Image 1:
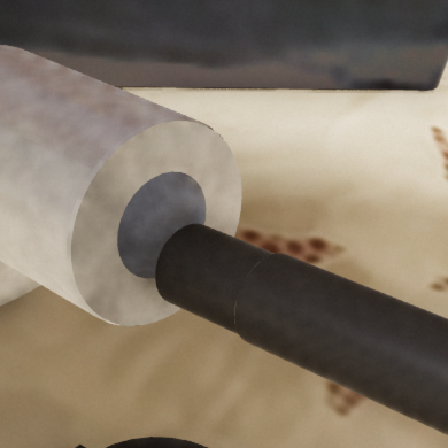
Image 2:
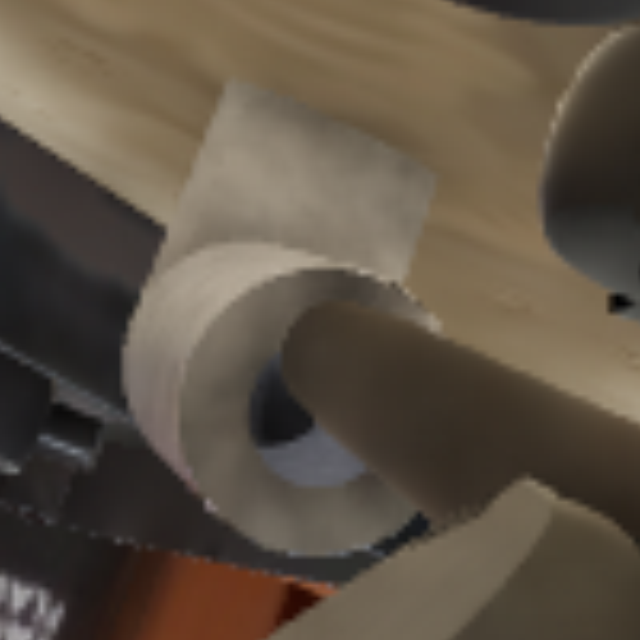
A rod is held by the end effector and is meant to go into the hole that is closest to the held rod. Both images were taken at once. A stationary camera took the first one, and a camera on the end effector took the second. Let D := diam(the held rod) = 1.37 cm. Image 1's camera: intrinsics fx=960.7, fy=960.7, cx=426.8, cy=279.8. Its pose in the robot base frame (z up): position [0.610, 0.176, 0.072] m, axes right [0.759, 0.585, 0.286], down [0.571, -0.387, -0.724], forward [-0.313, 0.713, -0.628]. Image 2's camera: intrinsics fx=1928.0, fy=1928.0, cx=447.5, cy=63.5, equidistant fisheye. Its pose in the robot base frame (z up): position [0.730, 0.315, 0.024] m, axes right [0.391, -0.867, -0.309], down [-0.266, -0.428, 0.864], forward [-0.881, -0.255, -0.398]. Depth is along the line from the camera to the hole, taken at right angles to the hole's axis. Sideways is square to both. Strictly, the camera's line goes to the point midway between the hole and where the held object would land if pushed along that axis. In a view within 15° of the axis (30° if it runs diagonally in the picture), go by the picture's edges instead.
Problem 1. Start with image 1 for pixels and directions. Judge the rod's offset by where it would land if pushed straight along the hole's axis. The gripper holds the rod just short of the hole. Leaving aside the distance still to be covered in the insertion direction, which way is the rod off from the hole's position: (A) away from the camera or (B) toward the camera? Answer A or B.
A
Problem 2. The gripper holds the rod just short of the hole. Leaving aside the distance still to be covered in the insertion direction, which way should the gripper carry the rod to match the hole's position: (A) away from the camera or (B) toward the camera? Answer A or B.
B
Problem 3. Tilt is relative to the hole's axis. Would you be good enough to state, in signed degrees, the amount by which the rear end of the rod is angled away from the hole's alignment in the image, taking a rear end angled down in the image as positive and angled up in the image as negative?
-2.9°
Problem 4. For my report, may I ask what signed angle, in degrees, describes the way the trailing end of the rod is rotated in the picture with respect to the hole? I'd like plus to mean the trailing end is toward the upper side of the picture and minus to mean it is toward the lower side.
+2.9°
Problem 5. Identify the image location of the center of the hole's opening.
x=163, y=225
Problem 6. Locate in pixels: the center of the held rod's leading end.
x=184, y=262
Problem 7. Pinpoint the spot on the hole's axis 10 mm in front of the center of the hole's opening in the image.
x=211, y=249
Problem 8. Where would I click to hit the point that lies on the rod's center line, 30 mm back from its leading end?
x=342, y=330
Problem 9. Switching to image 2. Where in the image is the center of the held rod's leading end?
x=337, y=358
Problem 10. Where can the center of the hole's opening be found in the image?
x=322, y=412
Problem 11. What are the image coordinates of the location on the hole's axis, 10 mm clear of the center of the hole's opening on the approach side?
x=345, y=426
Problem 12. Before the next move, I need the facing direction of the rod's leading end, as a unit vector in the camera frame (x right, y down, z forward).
[-0.24, 0.03, 0.97]
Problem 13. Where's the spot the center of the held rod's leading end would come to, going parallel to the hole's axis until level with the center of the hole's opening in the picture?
x=332, y=355
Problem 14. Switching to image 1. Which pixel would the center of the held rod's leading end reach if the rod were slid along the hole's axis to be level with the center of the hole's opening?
x=174, y=257
